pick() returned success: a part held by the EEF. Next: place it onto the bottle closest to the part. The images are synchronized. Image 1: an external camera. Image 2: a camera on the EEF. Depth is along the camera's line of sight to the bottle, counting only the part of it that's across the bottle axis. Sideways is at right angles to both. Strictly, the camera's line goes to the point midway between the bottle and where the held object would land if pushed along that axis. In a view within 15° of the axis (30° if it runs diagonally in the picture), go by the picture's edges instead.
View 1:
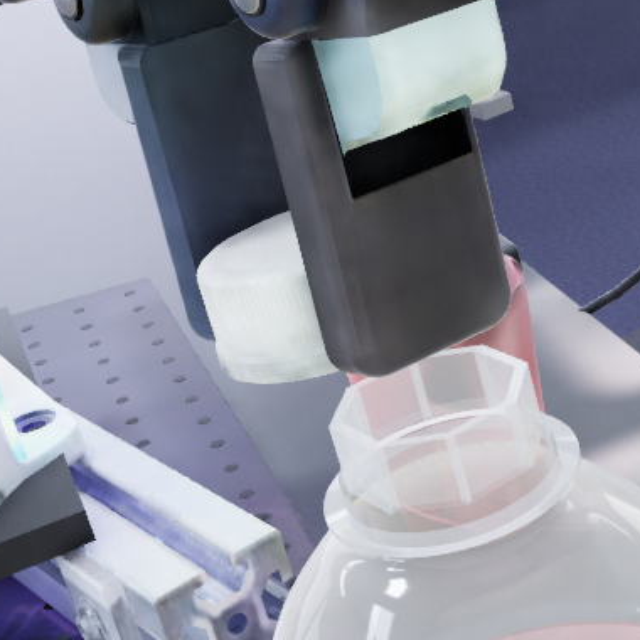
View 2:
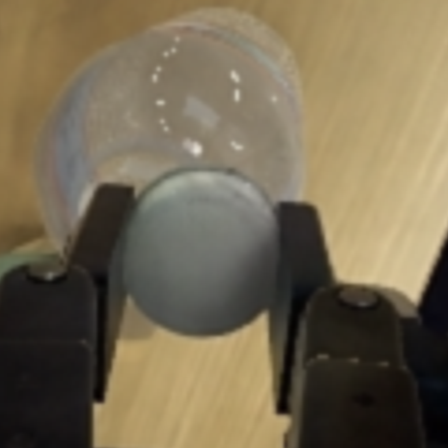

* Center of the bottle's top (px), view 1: (429, 394)
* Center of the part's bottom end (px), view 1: (341, 328)
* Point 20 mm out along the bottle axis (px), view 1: (385, 236)
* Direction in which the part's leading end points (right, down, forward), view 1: [0.26, 0.92, 0.30]
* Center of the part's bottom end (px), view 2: (203, 241)
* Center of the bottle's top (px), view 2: (136, 228)
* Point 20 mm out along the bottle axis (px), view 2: (114, 263)
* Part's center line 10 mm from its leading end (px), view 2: (202, 260)
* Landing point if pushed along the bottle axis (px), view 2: (206, 231)
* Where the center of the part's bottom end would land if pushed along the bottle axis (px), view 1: (354, 374)
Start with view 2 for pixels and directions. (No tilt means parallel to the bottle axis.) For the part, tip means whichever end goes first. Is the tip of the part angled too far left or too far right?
Too far left
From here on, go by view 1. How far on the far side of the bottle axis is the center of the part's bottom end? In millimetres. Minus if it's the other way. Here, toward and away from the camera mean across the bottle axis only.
10.8
